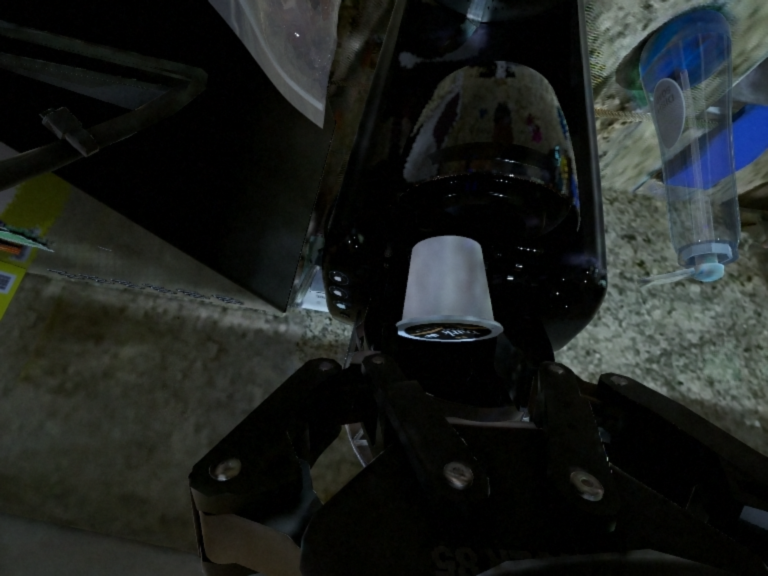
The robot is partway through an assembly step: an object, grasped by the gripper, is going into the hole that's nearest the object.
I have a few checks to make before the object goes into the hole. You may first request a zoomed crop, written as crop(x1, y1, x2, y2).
crop(330, 90, 610, 370)
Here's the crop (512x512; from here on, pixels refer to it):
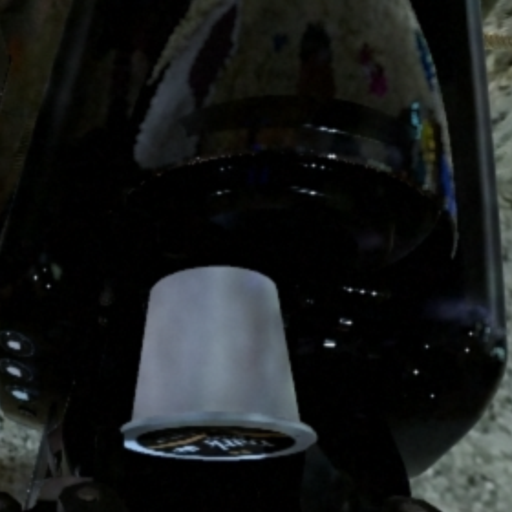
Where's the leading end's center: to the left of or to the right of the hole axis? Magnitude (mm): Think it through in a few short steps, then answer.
Leading end at x=212, y=295, hole at x=267, y=253
Gap along the axis ≈ 12.6 mm
Pushed straight in, it lands at x=217, y=256
Its miss has a component of 50.1 px to the left
Scale that way ≈ 3.54 px/mm
Offset = 50.1 / 3.54 = 14.2 mm
=> 14.2 mm left
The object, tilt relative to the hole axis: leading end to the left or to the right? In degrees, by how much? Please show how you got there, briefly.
Leading end at x=212, y=295
30 mm back along its center line: x=213, y=395
If it were straight, that would be at x=199, y=395
The difference has a component of 13.9 px to the right
At about 3.7 px/mm, that's 13.9 / 3.7 = 3.8 mm
Its back end leans asin(3.8 / 30) = 7° that way, so its leading end points to the left
=> 7 degrees left
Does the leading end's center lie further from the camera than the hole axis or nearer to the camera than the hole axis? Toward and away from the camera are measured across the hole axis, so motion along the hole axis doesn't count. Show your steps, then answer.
Leading end at x=212, y=295, hole at x=267, y=253
Gap along the axis ≈ 12.6 mm
Pushed straight in, it lands at x=217, y=256
Its miss has a component of 6.8 px further from the camera
Scale that way ≈ 1.63 px/mm
Offset = 6.8 / 1.63 = 4.2 mm
=> further
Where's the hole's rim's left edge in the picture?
x=184, y=247
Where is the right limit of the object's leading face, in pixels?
x=277, y=293
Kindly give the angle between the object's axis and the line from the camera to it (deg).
65
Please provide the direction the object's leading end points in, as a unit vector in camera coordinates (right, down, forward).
[0.05, -0.95, 0.32]
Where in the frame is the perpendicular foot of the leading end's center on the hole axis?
x=263, y=293
